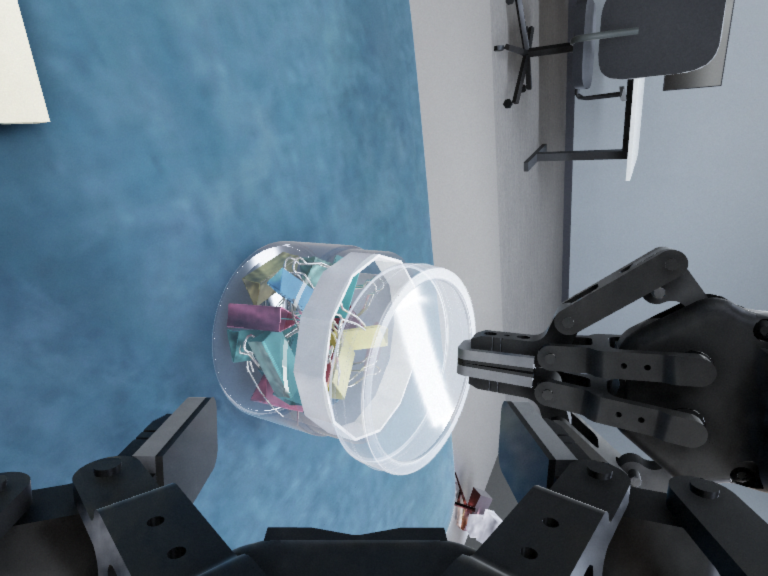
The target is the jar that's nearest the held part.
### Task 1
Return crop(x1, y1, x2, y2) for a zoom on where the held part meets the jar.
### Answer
crop(220, 140, 610, 530)
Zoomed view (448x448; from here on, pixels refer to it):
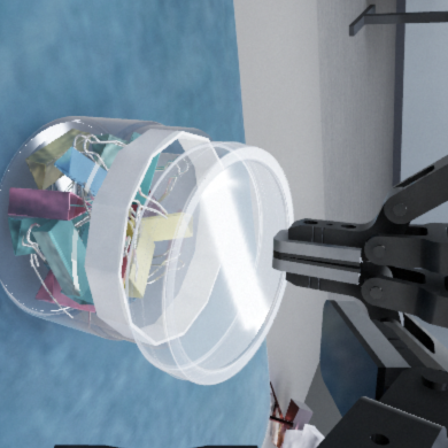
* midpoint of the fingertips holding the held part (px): [292, 250]
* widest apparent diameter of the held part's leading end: 235 px
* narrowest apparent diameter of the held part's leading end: 128 px
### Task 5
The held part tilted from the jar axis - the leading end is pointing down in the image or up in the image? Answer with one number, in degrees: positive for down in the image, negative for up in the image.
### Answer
-3
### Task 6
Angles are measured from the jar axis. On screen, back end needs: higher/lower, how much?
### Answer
Higher, 3°
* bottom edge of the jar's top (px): [162, 345]
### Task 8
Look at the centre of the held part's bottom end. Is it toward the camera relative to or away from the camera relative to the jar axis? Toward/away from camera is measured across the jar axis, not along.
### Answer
away
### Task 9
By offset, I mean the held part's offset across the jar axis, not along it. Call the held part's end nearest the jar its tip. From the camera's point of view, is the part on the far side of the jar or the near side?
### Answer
The far side
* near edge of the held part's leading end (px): [129, 241]
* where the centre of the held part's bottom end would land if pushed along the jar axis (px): [189, 252]
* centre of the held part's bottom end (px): [204, 255]
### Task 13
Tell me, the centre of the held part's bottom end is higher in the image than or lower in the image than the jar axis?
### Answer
lower
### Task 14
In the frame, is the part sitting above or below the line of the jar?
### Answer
Below
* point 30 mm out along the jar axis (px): [246, 249]
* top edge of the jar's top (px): [202, 134]
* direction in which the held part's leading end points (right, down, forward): [-0.80, -0.12, 0.59]
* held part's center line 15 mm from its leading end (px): [232, 262]
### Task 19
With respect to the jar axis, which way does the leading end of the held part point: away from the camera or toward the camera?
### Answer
away
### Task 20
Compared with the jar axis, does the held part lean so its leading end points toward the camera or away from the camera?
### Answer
away
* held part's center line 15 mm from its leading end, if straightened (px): [234, 261]
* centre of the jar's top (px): [183, 237]
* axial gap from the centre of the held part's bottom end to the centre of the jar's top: 7 mm
